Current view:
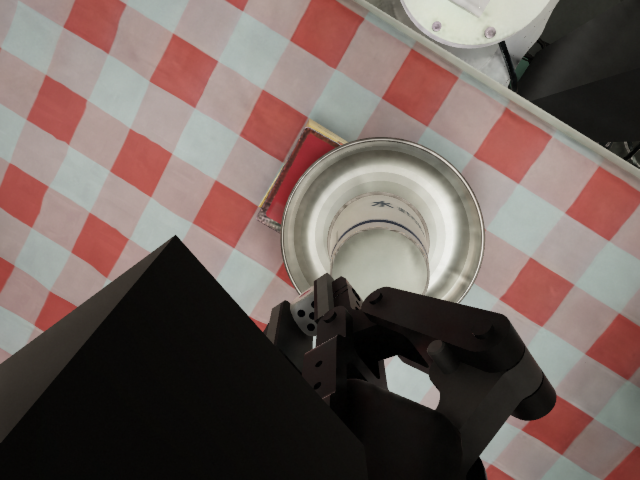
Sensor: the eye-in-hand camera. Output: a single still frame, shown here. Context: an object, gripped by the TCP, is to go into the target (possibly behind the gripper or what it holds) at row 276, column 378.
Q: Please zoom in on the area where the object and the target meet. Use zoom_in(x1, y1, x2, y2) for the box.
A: zoom_in(150, 70, 490, 410)
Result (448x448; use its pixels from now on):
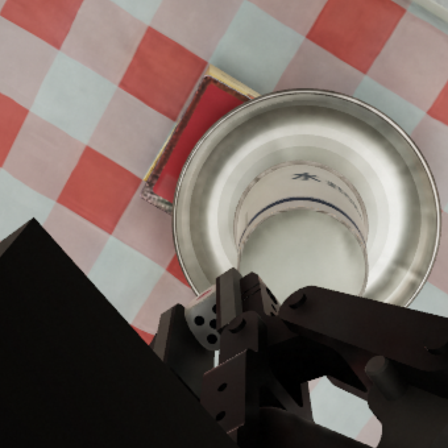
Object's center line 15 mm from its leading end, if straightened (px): (217,322)
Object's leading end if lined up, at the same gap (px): (302,295)
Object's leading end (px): (222,307)
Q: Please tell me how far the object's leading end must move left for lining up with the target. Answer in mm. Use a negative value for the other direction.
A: -27
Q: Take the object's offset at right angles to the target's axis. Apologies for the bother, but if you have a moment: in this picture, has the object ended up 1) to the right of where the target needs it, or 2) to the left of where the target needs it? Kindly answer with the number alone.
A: 2
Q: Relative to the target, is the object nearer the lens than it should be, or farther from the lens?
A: Farther
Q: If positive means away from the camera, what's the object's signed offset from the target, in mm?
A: +10 mm
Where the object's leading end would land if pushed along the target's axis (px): (231,282)
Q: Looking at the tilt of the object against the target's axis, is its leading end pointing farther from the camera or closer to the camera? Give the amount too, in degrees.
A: Farther, 1 degree
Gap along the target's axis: 31 mm
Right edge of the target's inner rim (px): (364,282)
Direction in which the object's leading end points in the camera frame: [0.14, -0.17, 0.98]
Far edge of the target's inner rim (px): (290,330)
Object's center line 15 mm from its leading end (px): (216,321)
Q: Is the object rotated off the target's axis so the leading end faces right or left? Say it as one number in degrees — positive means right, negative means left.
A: 2
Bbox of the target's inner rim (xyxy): [239, 209, 365, 331]
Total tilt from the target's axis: 2 degrees
